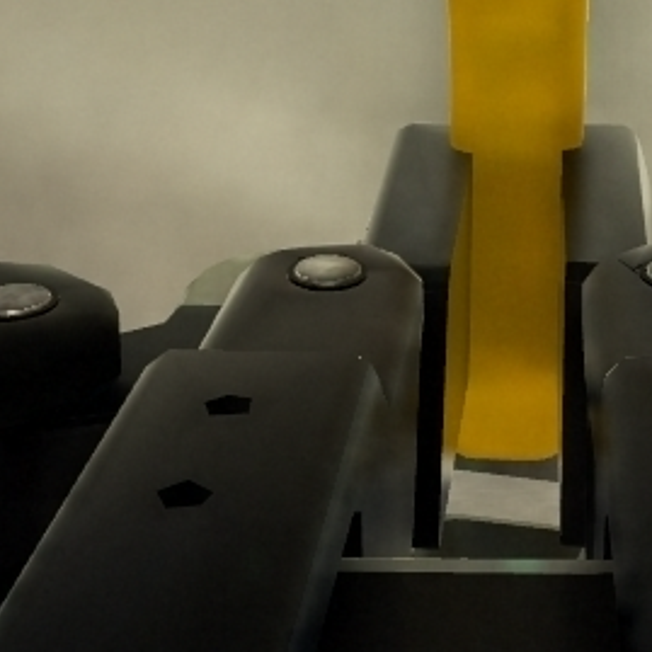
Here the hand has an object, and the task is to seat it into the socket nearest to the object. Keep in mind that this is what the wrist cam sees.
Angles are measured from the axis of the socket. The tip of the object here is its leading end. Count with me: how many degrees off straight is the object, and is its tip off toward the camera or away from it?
11 degrees, away from the camera.
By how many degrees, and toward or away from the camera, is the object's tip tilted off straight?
11 degrees, away from the camera.
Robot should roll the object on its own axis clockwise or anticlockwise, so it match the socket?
clockwise
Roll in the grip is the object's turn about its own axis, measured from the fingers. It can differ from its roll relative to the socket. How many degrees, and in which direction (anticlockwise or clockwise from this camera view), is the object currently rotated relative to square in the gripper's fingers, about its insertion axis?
3°, clockwise
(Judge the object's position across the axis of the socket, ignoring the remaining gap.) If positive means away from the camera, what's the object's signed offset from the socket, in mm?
+7.9 mm
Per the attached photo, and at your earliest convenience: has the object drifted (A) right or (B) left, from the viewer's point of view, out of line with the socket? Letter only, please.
A
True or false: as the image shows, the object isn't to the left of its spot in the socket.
True
